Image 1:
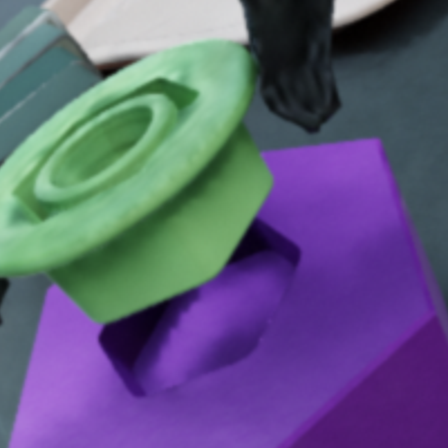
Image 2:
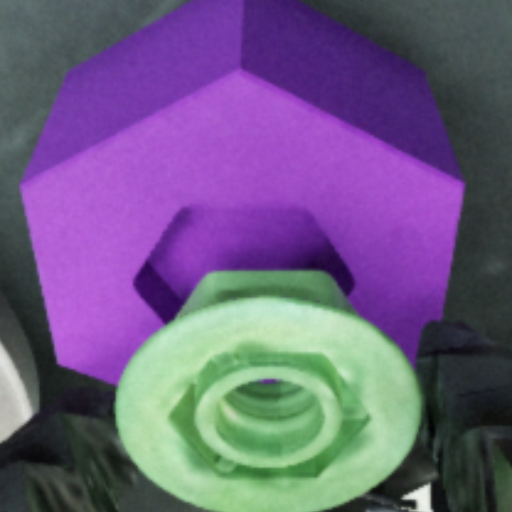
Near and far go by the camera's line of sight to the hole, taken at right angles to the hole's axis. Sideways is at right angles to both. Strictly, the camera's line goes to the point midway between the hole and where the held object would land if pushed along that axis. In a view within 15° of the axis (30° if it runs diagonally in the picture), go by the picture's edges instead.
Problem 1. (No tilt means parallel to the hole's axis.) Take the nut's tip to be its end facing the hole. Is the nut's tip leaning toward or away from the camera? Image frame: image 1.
It's leaning toward the camera.

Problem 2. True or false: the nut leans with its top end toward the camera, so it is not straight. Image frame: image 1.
False

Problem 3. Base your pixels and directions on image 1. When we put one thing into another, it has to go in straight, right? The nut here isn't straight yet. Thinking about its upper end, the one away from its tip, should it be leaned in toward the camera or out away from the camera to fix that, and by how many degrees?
In toward the camera, 3 degrees.

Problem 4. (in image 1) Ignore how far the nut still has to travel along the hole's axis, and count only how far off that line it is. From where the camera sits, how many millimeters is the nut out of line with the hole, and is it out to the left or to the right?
2 mm, to the right

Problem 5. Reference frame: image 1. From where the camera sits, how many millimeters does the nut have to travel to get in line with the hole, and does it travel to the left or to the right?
2 mm, to the left

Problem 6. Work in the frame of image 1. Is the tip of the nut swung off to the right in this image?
No.

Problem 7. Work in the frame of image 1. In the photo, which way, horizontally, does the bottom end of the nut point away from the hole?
Left

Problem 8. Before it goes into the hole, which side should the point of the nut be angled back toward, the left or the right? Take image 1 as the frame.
It should be angled back toward the right.

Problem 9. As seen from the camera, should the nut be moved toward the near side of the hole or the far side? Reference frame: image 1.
far

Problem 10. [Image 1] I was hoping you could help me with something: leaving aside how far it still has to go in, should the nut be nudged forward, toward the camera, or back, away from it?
back

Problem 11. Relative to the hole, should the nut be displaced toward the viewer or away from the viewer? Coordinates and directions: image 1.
Away from the viewer
